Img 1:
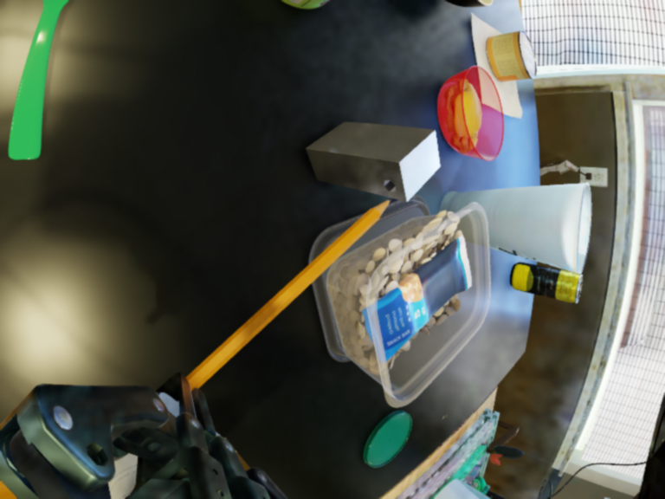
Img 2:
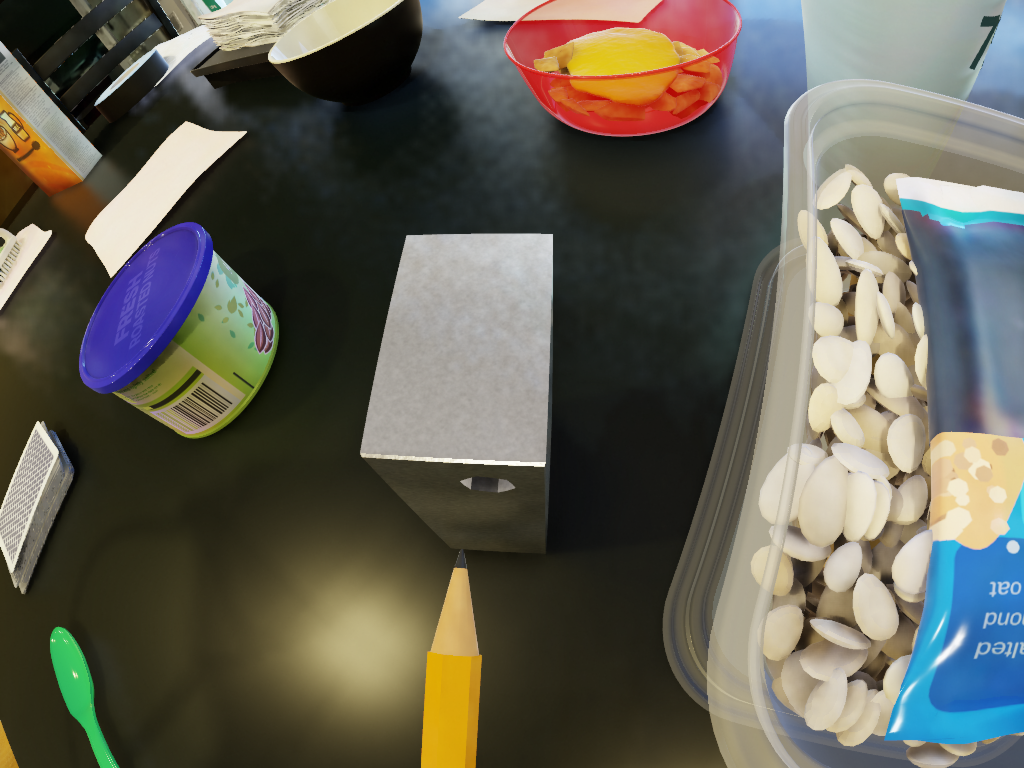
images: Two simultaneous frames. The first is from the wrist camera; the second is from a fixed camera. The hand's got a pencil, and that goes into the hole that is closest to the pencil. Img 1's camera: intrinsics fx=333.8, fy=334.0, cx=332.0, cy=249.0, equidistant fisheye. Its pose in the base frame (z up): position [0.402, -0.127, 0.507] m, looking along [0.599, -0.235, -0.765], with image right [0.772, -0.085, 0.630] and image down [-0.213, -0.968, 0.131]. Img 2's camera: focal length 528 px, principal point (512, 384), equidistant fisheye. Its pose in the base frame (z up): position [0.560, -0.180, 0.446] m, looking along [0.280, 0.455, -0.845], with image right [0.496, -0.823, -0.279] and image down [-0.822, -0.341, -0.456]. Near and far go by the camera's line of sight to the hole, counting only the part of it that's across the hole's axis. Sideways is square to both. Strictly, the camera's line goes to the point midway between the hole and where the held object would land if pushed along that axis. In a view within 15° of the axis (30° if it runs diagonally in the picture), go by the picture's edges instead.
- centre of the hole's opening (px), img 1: (389, 186)
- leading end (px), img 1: (391, 198)
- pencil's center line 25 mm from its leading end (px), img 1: (365, 222)
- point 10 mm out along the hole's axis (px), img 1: (381, 194)
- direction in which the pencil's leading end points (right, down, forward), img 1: [0.68, -0.62, 0.39]
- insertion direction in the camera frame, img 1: [0.65, -0.63, 0.42]
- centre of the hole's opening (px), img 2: (487, 484)
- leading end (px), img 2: (462, 549)
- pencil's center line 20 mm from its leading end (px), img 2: (453, 679)
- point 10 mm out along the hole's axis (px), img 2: (483, 540)
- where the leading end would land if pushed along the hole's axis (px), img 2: (469, 464)
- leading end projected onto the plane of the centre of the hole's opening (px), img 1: (402, 186)

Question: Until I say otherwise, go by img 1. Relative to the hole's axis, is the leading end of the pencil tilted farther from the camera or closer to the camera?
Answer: closer

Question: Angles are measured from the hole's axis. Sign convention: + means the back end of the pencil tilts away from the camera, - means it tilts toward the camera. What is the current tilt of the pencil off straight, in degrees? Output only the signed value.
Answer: +2

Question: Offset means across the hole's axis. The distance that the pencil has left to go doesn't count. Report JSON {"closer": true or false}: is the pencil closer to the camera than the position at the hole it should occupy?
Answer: {"closer": true}

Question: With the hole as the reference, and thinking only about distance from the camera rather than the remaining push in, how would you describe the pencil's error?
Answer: Closer to the camera than the target

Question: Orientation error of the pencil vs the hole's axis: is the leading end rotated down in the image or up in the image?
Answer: down
